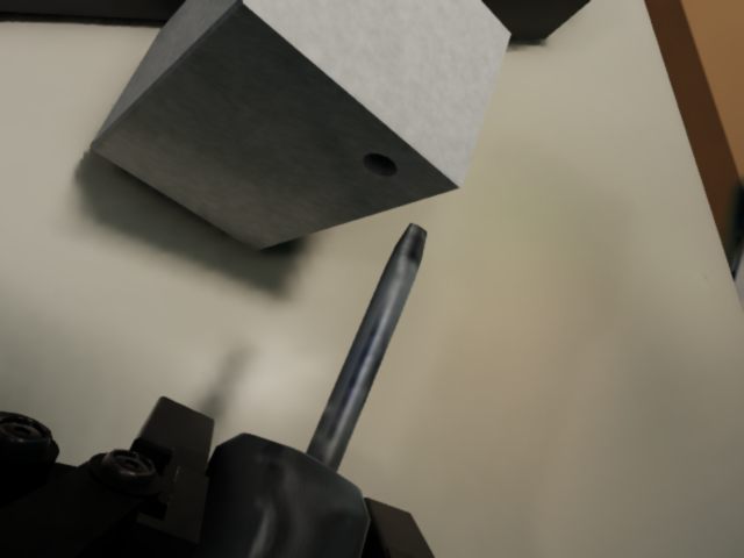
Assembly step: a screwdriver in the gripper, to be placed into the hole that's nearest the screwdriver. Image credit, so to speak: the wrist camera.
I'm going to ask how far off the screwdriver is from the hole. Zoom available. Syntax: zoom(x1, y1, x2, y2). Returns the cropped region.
zoom(260, 110, 590, 440)
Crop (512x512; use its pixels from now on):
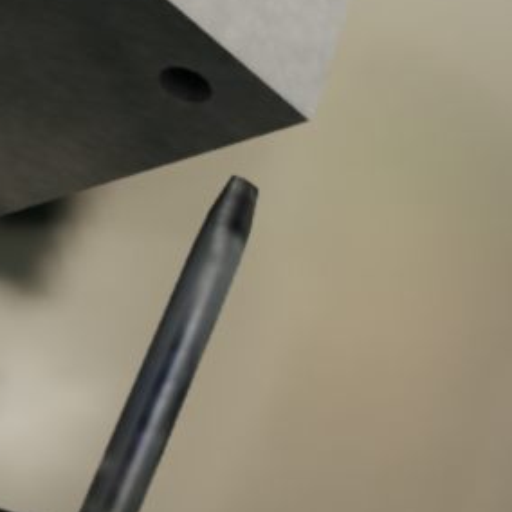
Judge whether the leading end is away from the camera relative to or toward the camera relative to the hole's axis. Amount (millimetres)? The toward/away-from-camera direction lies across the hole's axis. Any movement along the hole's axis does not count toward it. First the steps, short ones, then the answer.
Leading end at (245, 183), hole at (185, 85)
Gap along the axis ≈ 11.2 mm
Pushed straight in, it lands at (275, 96)
Its miss has a component of 20.0 px toward the camera
Scale that way ≈ 4.98 px/mm
Offset = 20.0 / 4.98 = 4.0 mm
Final answer: 4.0 mm toward
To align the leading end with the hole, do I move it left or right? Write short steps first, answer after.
Leading end at (245, 183), hole at (185, 85)
Gap along the axis ≈ 11.2 mm
Pushed straight in, it lands at (275, 96)
Its miss has a component of 88.0 px right
Scale that way ≈ 9.08 px/mm
Offset = 88.0 / 9.08 = 9.7 mm
Final answer: left
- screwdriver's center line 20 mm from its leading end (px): (173, 353)
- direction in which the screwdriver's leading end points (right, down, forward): [0.38, -0.85, 0.38]
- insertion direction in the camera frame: [0.31, -0.87, 0.38]
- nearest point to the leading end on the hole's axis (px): (153, 168)
